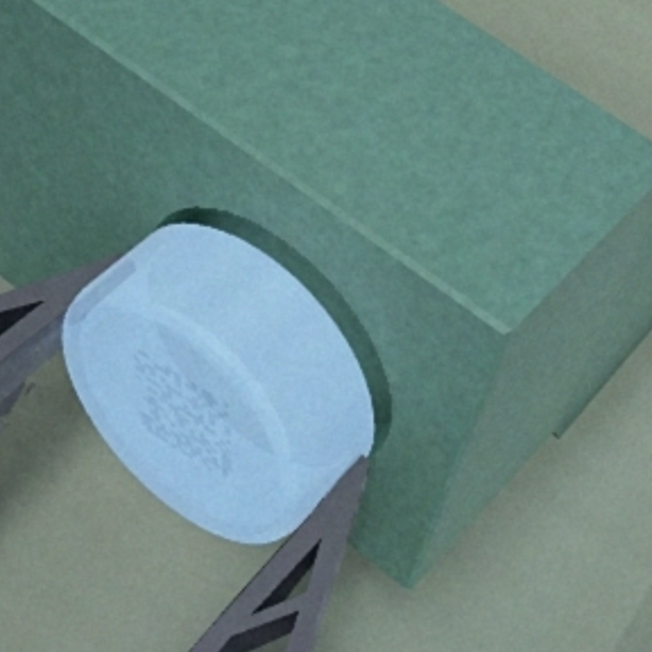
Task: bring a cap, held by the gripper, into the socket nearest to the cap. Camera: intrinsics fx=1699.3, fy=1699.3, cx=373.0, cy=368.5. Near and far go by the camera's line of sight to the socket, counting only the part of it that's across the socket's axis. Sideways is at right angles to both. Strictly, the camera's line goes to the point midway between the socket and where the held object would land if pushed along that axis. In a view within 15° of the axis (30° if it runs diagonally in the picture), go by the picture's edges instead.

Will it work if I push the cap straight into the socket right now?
Yes. It's lined up and straight, so slide it straight in.
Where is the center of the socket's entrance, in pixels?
[265, 341]
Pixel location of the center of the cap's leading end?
[252, 354]
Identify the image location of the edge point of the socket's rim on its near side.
[330, 282]
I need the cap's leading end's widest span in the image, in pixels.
312 px
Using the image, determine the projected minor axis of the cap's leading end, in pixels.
159 px
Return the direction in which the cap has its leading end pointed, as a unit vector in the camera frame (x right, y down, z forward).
[0.61, -0.57, 0.55]
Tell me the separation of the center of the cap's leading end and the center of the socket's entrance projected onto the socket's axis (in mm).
2.2 mm
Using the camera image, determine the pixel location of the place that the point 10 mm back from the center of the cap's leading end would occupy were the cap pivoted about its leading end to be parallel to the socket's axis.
[189, 411]
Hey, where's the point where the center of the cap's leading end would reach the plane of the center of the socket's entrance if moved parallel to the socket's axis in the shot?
[266, 342]
